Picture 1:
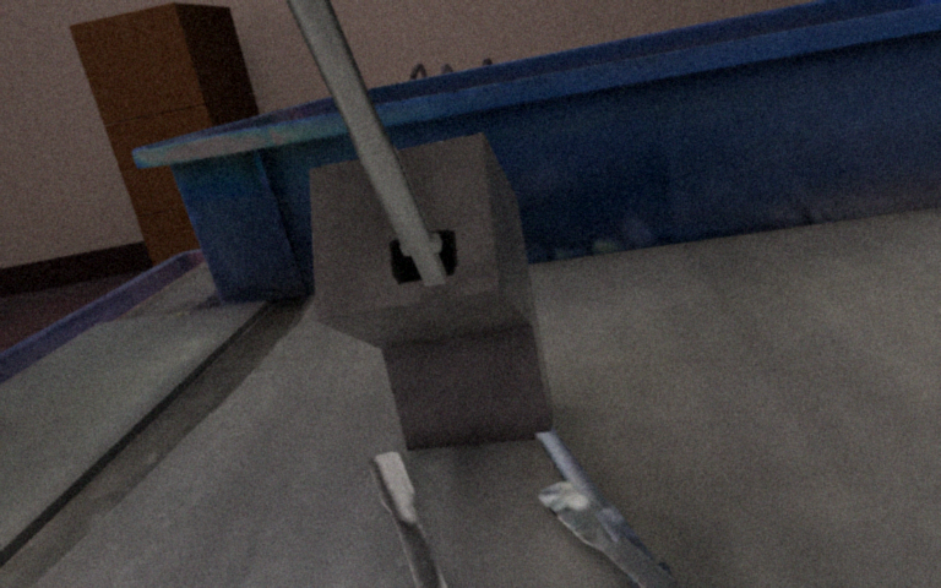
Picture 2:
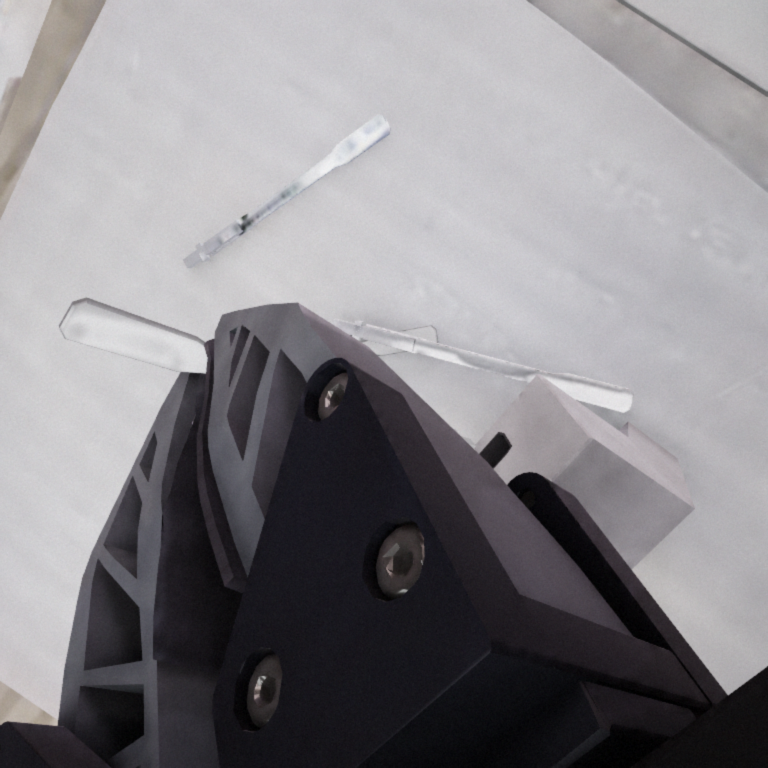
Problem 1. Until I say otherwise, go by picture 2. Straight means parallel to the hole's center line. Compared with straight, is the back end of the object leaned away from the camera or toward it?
Toward the camera
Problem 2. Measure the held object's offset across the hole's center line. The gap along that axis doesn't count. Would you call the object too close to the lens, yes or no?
No
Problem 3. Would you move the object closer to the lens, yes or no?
Yes
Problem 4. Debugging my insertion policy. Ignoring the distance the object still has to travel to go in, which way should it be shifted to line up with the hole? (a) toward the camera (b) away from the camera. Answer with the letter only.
a
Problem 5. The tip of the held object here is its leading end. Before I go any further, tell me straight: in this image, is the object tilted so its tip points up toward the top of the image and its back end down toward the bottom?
Yes
